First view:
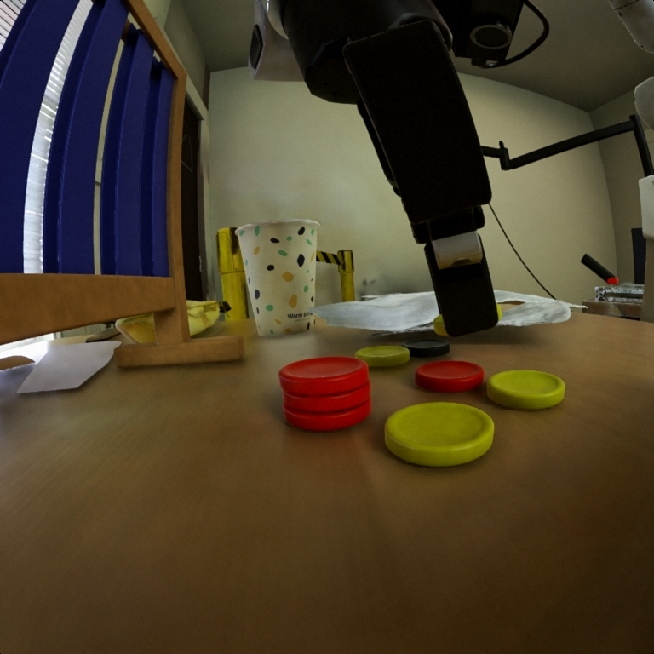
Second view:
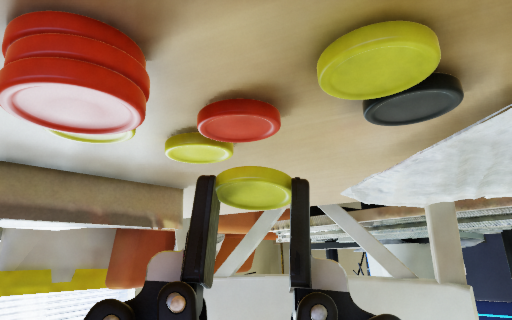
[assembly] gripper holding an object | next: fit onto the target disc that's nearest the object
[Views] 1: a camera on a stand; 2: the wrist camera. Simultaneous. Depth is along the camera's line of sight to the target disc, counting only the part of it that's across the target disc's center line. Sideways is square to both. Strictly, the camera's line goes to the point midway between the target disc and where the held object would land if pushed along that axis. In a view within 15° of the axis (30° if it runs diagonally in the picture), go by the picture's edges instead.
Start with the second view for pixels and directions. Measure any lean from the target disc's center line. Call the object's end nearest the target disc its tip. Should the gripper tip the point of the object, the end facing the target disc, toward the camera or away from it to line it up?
Toward the camera
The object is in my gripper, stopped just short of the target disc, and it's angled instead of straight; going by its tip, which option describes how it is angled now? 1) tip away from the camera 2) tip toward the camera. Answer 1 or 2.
1
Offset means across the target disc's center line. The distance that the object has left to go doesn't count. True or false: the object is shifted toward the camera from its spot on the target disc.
False
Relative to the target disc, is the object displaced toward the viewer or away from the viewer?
Away from the viewer
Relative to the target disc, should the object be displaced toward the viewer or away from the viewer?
Toward the viewer
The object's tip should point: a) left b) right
a
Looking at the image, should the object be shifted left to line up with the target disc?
Yes
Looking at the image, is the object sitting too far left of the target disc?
No
